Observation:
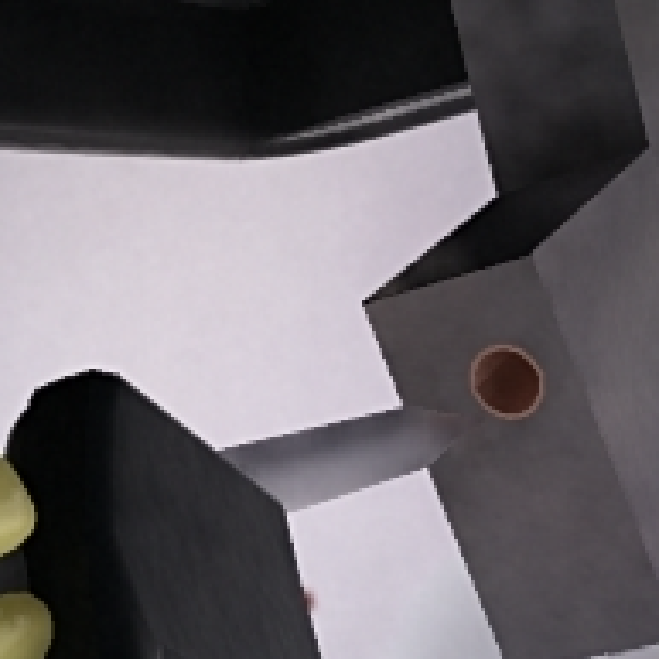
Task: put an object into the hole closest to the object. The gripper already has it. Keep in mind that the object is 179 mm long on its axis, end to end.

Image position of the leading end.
(453, 426)
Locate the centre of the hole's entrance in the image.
(506, 382)
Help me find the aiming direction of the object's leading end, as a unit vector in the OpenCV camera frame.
[0.39, 0.01, 0.92]
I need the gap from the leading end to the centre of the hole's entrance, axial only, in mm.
6.1 mm
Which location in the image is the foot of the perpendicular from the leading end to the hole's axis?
(482, 407)
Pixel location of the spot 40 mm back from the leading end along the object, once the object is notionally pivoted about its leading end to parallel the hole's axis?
(244, 636)
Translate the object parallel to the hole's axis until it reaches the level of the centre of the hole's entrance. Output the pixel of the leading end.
(478, 401)
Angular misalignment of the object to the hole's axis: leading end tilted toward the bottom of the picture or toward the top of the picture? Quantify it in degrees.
Down, 17 degrees
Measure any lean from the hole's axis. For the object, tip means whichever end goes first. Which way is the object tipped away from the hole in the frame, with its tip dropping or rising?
dropping
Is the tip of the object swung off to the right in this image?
No.
